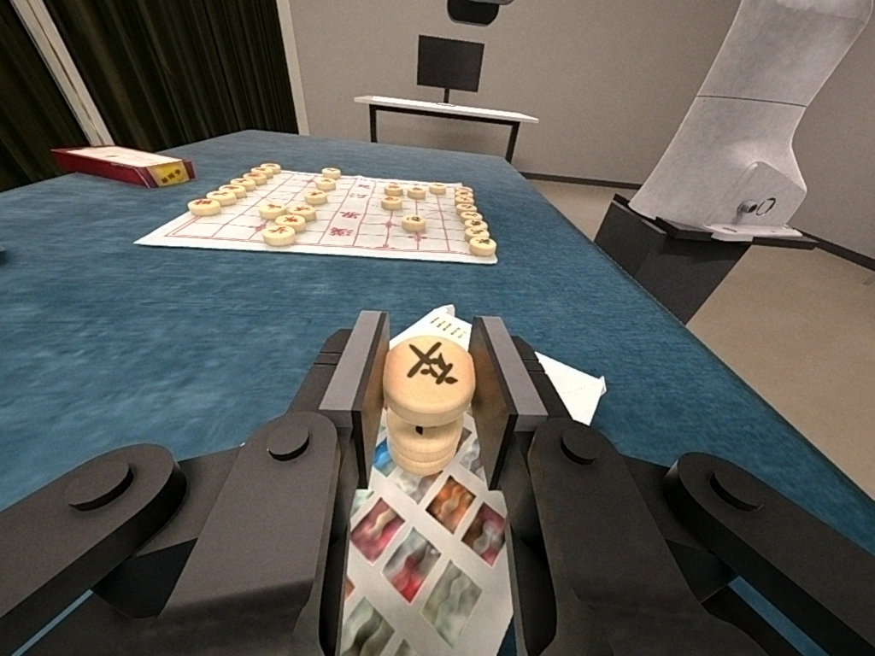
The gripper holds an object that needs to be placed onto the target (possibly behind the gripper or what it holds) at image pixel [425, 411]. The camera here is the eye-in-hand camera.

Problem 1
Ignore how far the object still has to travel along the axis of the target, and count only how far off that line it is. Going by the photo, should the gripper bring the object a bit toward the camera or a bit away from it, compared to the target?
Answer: A bit away from the camera, 3 mm.
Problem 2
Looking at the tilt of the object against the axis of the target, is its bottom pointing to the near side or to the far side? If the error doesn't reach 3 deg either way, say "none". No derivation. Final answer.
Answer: Far side
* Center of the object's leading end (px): (427, 387)
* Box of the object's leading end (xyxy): [382, 354, 472, 429]
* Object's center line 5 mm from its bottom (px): (428, 376)
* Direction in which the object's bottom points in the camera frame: [-0.08, 0.72, 0.69]
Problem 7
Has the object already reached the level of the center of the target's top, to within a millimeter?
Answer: No
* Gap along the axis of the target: 16 mm
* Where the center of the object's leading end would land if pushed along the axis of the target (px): (424, 419)
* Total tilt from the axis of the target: 4 deg
